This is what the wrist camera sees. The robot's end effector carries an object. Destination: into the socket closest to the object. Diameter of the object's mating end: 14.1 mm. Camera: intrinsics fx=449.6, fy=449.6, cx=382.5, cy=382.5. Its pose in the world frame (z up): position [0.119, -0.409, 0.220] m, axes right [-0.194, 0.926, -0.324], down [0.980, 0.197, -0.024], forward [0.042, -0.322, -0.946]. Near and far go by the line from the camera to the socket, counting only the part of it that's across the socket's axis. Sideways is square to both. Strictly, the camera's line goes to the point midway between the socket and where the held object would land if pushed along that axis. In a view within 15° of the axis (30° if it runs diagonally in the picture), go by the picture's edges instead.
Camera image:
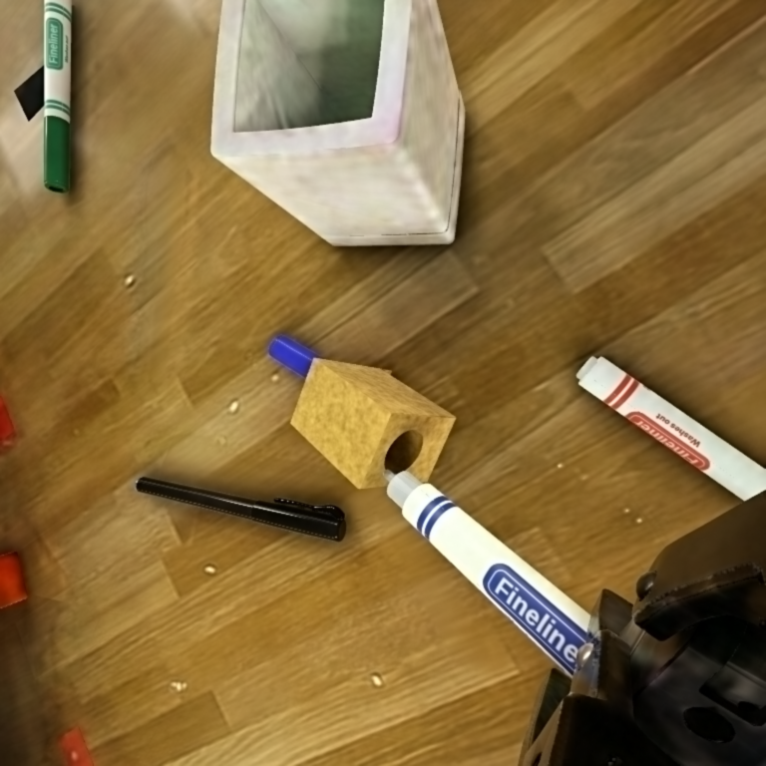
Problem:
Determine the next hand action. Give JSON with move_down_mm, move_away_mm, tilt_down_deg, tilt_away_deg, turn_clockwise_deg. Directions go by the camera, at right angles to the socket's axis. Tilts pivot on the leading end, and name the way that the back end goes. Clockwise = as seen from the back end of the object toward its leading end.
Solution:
{"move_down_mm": -10.0, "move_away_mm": 4.3, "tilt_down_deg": -1, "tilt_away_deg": 1, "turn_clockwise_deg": 0}

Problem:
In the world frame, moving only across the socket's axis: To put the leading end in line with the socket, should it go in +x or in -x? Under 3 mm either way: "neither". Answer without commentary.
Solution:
-x

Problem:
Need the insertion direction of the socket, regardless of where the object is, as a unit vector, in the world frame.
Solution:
[-0.26, -0.88, -0.40]

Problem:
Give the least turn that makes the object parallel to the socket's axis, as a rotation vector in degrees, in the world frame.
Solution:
[-1, 0, 0]

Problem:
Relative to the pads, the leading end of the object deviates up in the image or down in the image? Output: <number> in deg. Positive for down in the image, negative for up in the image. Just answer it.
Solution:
1
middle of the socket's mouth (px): (404, 452)
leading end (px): (384, 471)
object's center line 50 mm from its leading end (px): (492, 567)
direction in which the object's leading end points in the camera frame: [-0.62, -0.42, 0.66]
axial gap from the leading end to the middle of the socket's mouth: 1.5 mm
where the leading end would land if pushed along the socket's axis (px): (382, 469)
